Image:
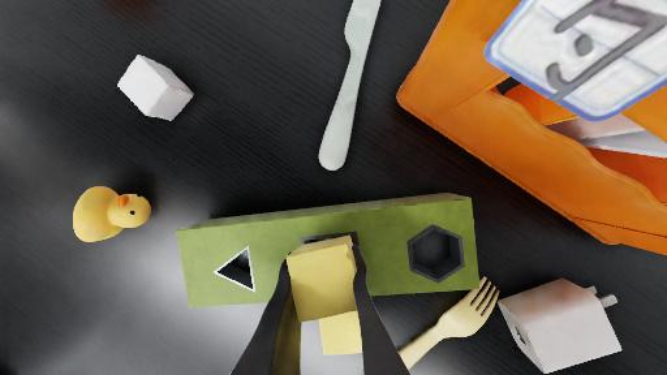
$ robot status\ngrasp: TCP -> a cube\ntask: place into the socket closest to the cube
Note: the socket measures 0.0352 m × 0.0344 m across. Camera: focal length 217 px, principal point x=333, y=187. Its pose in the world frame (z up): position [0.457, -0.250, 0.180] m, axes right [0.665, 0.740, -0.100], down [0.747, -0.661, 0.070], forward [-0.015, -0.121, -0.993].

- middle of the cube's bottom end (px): x=331, y=264
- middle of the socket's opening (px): x=332, y=262
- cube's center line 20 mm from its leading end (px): x=327, y=274
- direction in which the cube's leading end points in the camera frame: [0.10, 0.08, 0.99]
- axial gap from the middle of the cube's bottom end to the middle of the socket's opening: 4 mm
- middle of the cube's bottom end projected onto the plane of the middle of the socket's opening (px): x=332, y=262
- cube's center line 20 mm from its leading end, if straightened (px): x=328, y=279
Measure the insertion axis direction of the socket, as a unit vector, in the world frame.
[0.00, 0.00, -1.00]
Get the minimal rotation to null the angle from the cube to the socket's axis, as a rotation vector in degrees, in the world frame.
[6, 7, 0]
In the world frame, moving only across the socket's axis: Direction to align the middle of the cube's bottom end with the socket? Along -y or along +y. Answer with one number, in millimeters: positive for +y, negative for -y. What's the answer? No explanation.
0
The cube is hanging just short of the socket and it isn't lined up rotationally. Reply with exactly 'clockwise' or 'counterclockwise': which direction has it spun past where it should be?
counterclockwise
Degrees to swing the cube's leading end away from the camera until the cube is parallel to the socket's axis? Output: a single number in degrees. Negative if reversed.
-8.3
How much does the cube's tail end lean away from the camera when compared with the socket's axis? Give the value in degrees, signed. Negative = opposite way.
-8.3
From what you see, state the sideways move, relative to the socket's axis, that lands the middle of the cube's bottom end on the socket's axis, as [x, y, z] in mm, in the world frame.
[0.1, -0.3, 0.0]
